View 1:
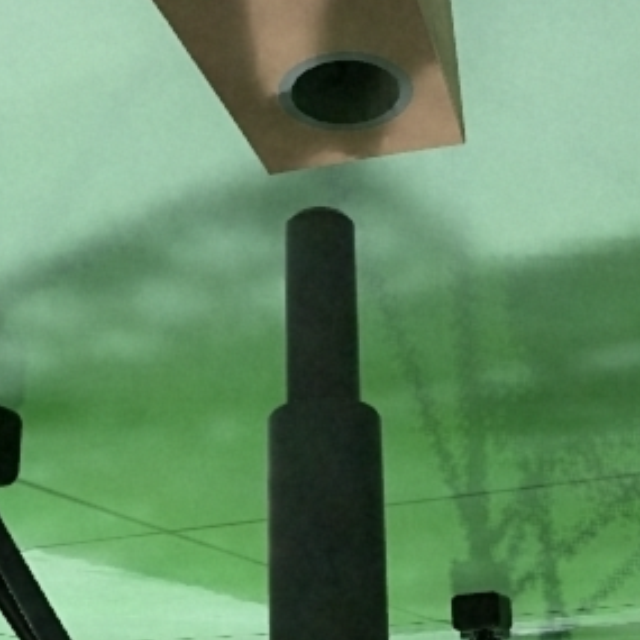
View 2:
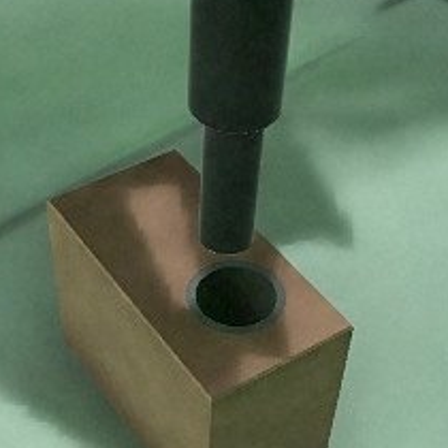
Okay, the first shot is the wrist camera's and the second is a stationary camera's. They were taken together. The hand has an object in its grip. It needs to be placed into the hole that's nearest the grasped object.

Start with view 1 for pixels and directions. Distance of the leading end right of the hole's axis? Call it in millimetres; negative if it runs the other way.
-3.3

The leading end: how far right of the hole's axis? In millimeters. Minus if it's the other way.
-3.3

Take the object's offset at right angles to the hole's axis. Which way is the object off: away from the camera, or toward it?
away

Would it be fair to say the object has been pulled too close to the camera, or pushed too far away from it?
pushed
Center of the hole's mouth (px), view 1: (345, 93)
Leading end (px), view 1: (319, 221)
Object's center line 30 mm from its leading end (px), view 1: (325, 483)
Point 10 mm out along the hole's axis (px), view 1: (347, 164)
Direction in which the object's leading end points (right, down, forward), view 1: [-0.02, -0.97, 0.23]
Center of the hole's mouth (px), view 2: (236, 295)
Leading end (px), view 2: (226, 239)
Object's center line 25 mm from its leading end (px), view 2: (236, 91)
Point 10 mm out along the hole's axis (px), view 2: (239, 249)
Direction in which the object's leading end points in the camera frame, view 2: [-0.04, 0.64, 0.77]
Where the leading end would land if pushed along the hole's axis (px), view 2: (221, 313)
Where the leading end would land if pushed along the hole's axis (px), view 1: (317, 108)
